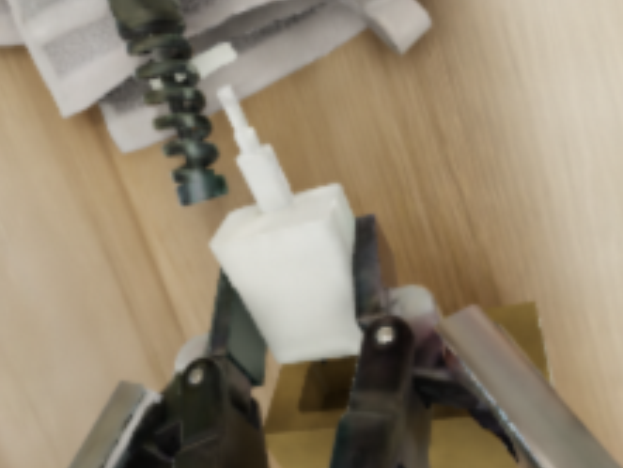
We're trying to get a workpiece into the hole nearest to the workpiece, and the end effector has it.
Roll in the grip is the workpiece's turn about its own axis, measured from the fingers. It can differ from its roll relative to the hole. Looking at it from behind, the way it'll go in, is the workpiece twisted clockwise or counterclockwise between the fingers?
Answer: clockwise

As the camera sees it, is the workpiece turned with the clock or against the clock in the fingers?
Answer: with

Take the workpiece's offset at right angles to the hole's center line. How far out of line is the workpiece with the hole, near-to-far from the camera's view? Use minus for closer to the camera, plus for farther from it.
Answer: +2.4 mm

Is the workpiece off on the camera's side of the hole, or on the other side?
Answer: the other side

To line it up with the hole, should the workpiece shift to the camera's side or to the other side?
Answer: the camera's side

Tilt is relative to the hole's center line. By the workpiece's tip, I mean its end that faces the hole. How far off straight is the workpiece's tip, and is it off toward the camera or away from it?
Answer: 1.6°, toward the camera

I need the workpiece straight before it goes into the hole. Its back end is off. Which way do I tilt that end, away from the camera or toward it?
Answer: Toward the camera.

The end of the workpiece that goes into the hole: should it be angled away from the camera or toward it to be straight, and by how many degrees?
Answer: Away from the camera, 1.6°
